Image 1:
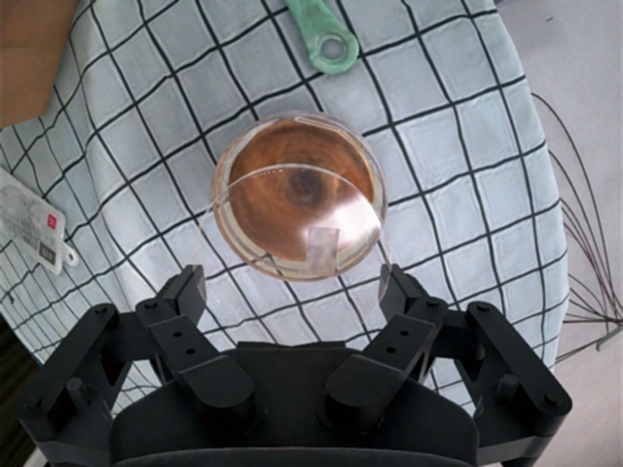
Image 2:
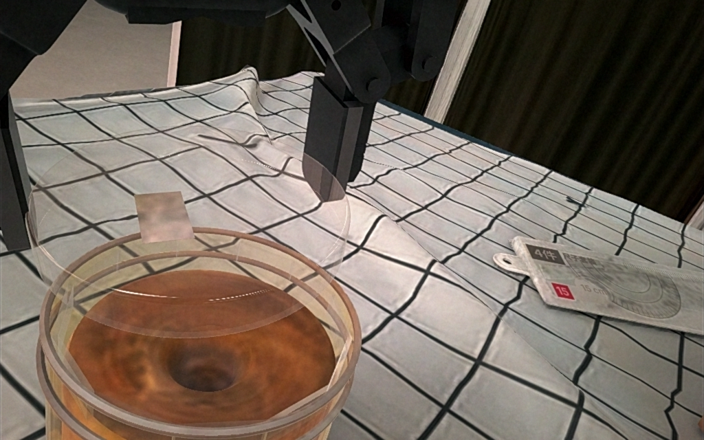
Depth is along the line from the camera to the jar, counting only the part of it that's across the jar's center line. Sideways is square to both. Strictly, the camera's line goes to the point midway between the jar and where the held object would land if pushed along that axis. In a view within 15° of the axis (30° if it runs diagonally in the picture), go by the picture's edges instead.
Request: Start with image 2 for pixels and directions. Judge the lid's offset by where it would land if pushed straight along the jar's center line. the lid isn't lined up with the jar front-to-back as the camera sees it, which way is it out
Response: back, away from the camera
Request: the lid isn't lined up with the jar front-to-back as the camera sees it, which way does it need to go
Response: forward, toward the camera
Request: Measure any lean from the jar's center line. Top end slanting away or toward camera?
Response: toward
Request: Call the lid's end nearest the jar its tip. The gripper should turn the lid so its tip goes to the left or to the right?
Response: So the tip goes to the left.
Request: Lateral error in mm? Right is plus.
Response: -7.4 mm
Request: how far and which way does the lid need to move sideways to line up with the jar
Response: 7.4 mm right
